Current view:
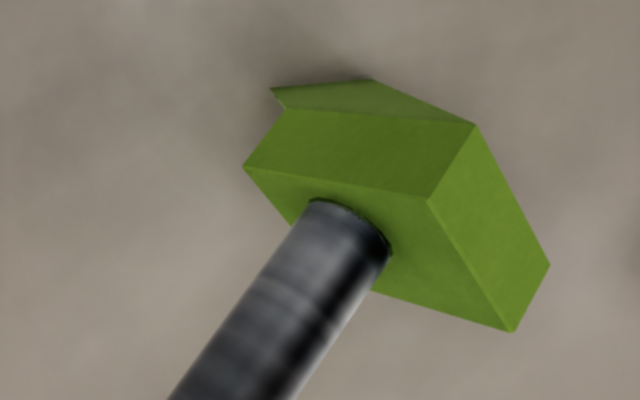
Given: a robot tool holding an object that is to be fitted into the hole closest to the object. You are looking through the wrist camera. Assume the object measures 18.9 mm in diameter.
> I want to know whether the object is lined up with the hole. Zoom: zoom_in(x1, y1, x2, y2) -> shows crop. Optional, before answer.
zoom_in(170, 110, 460, 400)
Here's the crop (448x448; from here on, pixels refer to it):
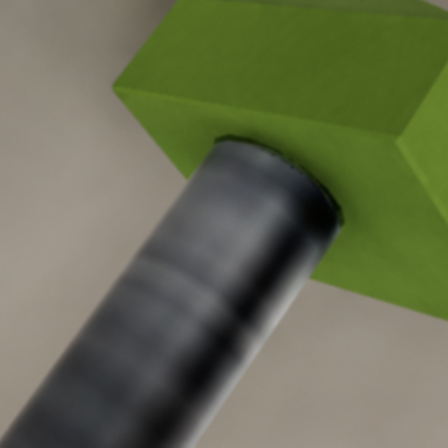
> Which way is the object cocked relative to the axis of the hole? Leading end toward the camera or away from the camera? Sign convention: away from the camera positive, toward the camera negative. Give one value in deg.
0
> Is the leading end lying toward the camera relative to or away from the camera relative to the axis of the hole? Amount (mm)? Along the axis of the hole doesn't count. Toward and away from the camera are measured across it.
toward, 3.4 mm
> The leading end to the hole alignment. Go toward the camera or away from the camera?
away
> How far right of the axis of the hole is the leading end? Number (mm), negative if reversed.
0.2
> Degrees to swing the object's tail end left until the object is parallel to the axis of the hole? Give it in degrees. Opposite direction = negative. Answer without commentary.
-1
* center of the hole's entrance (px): [277, 184]
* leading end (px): [283, 179]
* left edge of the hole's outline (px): [212, 141]
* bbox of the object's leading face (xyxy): [225, 133, 343, 223]
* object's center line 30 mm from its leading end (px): [143, 377]
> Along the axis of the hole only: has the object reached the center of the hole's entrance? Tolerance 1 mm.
yes
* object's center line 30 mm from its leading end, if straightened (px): [147, 379]
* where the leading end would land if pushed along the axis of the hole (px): [284, 177]
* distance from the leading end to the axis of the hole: 3.4 mm
